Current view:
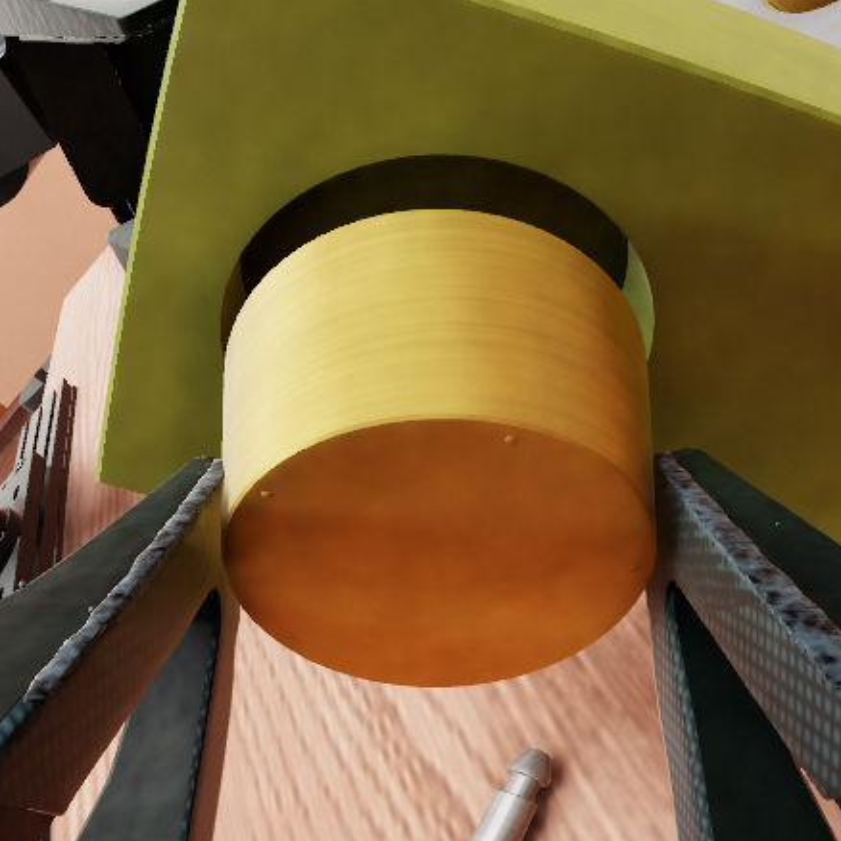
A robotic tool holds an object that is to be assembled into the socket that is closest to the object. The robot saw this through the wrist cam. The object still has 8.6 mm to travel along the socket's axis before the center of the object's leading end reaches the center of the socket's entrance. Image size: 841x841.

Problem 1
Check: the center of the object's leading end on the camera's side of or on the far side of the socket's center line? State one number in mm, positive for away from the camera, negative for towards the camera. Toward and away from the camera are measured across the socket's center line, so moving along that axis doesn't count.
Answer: -0.2
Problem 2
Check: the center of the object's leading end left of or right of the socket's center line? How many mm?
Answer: 0.4 mm left
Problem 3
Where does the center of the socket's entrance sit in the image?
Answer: (438, 348)
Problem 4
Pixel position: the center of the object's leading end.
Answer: (436, 393)
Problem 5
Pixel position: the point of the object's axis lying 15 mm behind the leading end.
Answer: (437, 481)
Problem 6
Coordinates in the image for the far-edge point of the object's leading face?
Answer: (441, 533)
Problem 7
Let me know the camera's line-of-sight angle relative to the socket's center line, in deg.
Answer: 39
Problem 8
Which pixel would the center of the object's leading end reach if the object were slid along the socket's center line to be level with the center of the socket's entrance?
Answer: (434, 347)
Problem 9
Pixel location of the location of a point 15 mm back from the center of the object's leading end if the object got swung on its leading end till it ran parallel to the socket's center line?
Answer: (439, 485)
